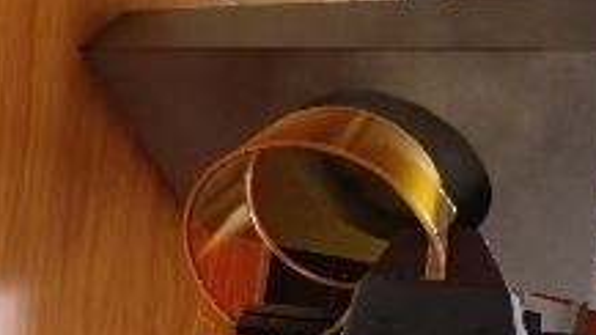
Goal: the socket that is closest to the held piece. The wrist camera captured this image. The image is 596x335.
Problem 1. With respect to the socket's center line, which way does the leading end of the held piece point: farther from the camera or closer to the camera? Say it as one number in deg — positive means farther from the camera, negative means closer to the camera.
22.0

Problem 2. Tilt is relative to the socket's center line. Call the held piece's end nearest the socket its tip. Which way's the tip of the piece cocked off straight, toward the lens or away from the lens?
Away
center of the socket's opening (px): (384, 178)
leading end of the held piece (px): (343, 204)
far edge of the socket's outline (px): (356, 228)
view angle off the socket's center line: 51.1°
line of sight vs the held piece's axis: 33.8°
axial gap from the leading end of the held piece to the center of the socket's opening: 21.2 mm
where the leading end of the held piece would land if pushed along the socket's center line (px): (363, 166)
